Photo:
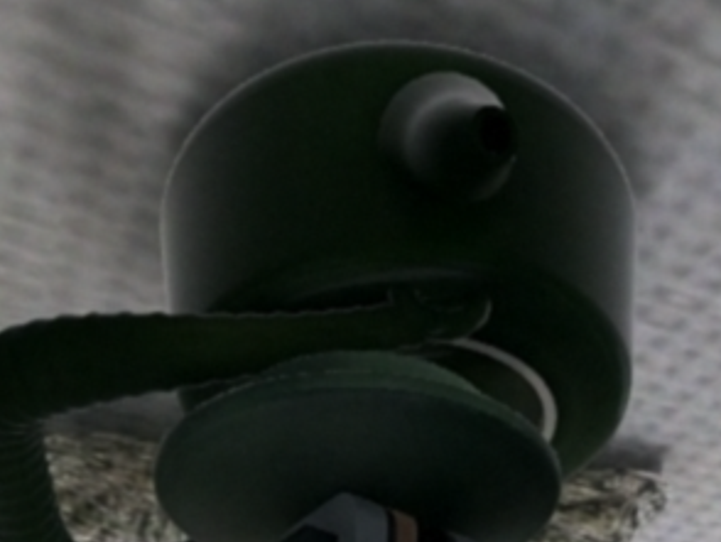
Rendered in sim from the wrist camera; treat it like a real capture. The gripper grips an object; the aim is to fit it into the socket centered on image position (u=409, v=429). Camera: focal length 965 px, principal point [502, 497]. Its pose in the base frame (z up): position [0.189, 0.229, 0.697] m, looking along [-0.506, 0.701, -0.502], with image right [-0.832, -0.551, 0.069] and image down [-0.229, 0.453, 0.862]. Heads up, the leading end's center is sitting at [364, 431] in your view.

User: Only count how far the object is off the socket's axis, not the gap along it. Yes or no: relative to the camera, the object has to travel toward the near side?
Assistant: No
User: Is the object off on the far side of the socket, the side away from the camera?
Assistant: No
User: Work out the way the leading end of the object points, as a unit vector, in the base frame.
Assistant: [0.00, -0.03, -1.00]
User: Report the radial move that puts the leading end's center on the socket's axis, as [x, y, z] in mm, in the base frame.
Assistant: [-18.7, 18.6, 0.0]
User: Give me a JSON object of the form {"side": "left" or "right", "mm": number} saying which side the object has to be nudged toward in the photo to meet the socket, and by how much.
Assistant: {"side": "right", "mm": 8}
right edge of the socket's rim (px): [545, 428]
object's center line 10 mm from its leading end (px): [363, 485]
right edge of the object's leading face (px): [495, 432]
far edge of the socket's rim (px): [407, 498]
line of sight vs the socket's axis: 55.5°
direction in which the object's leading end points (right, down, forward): [-0.05, -0.87, 0.48]
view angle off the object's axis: 57.0°
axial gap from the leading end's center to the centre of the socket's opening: 18 mm
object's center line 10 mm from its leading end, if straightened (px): [364, 484]
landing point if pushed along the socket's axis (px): [364, 344]
